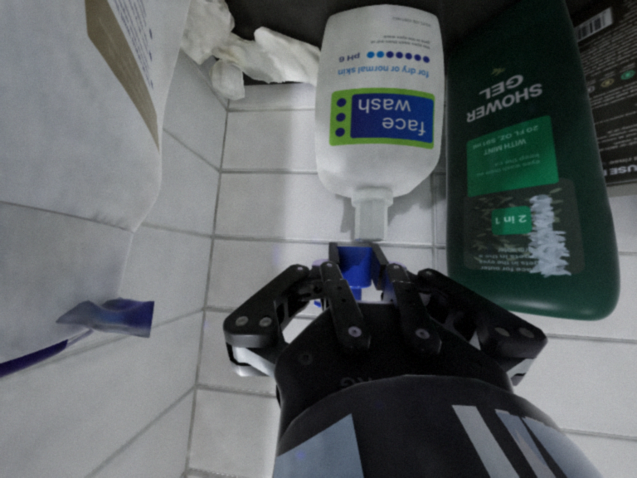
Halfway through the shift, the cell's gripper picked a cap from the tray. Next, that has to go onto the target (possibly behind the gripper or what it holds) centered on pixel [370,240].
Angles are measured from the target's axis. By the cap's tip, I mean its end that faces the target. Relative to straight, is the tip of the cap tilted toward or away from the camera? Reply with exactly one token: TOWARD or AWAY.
TOWARD

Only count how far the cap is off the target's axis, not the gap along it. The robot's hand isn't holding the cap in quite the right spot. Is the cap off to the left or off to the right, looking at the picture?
It's off to the left.

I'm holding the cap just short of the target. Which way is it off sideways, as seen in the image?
Left.
